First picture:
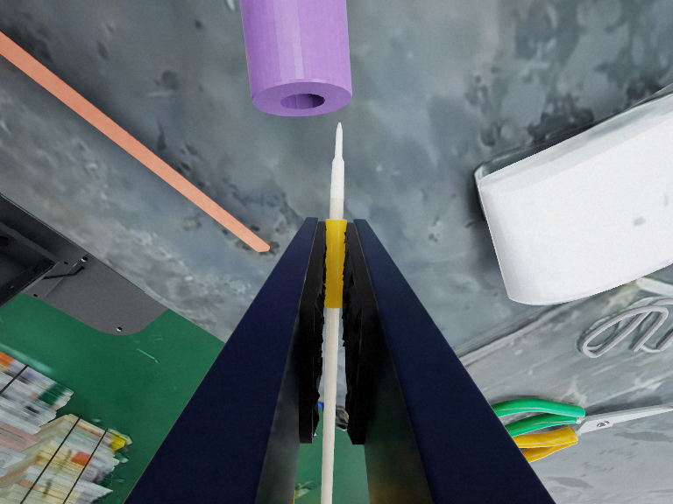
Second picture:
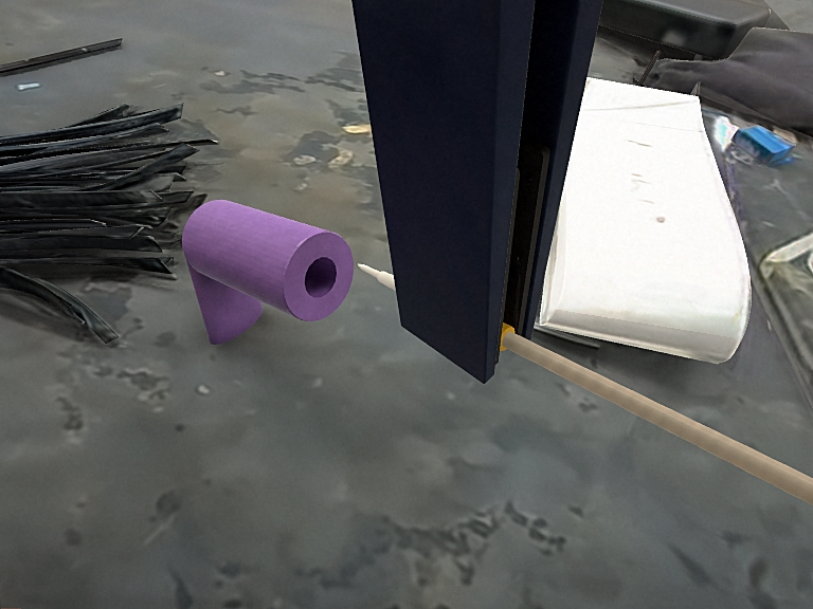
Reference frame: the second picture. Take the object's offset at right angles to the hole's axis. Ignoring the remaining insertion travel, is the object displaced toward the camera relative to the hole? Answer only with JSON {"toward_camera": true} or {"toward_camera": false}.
{"toward_camera": false}

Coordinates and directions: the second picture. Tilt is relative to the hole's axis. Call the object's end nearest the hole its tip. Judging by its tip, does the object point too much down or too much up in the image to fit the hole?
up

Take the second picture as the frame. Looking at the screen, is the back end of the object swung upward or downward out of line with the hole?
downward

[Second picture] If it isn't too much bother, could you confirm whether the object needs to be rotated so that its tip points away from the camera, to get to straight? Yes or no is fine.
No

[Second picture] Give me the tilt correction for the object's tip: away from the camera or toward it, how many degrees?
Toward the camera, 4°

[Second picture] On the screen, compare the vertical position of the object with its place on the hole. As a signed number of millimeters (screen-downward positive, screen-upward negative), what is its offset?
-7.0 mm

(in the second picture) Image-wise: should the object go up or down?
Down

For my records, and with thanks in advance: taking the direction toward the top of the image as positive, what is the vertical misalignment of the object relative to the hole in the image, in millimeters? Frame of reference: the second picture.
+7.0 mm
